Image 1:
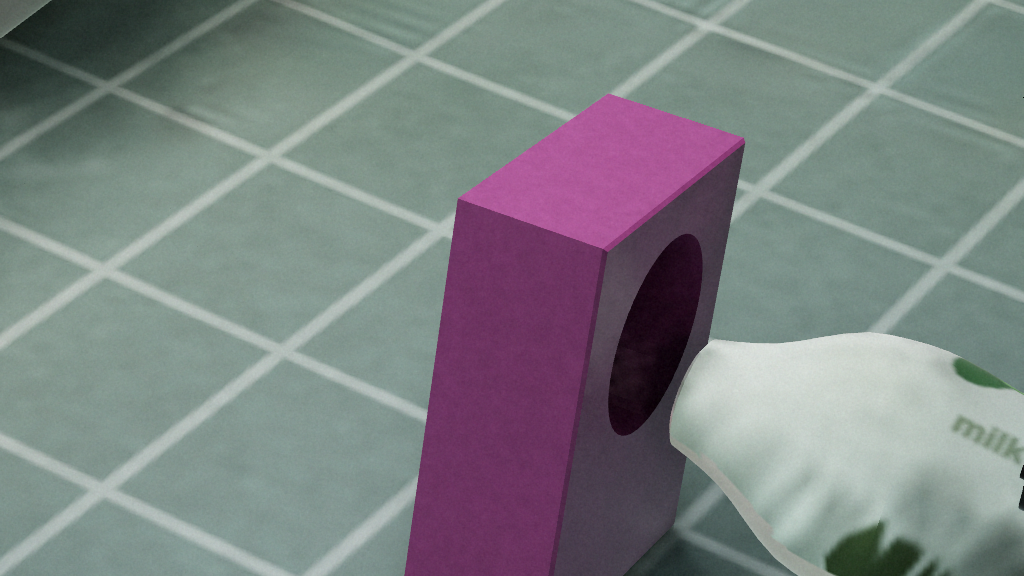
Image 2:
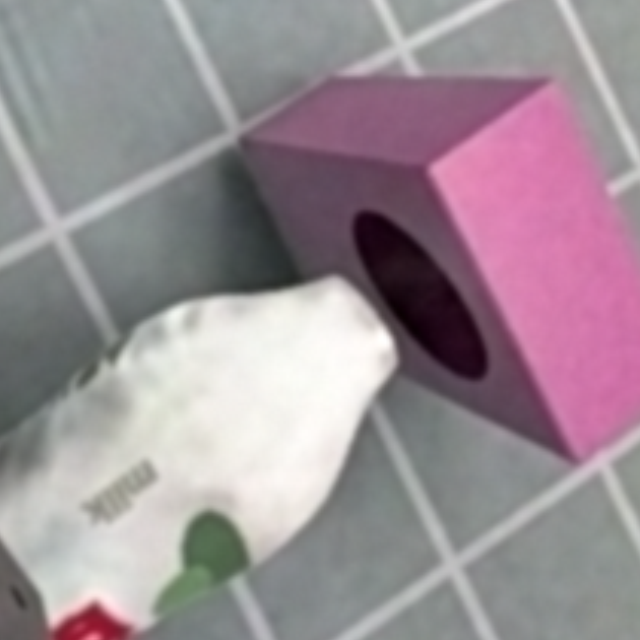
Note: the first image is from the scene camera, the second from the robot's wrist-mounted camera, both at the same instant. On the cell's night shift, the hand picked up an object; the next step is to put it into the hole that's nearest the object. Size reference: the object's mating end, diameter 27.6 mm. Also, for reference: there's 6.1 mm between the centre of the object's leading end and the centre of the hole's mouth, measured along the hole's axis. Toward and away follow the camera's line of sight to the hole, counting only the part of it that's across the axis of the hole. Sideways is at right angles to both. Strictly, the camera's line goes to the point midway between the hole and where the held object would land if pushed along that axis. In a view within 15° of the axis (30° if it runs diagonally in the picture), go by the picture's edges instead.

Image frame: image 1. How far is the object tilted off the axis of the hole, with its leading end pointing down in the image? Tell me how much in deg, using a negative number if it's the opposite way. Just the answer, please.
-3
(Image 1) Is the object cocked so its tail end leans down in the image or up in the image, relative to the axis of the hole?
Down
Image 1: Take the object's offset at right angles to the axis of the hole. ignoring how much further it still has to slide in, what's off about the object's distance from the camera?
it's too far
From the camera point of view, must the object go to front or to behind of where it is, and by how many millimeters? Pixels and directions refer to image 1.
To front, 5.6 mm
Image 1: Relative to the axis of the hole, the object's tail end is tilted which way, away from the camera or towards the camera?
Away
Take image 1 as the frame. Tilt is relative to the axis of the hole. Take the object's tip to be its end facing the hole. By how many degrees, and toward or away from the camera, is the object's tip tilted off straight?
3 degrees, toward the camera.
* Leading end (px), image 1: (690, 390)
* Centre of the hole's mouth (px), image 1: (656, 335)
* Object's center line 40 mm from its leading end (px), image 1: (940, 494)
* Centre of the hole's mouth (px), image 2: (416, 295)
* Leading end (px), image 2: (367, 317)
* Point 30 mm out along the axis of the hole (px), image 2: (260, 411)
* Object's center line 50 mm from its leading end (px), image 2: (101, 510)
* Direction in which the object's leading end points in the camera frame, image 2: [0.82, -0.53, 0.23]
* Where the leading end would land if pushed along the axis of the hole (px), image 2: (396, 296)
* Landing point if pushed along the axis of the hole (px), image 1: (653, 377)
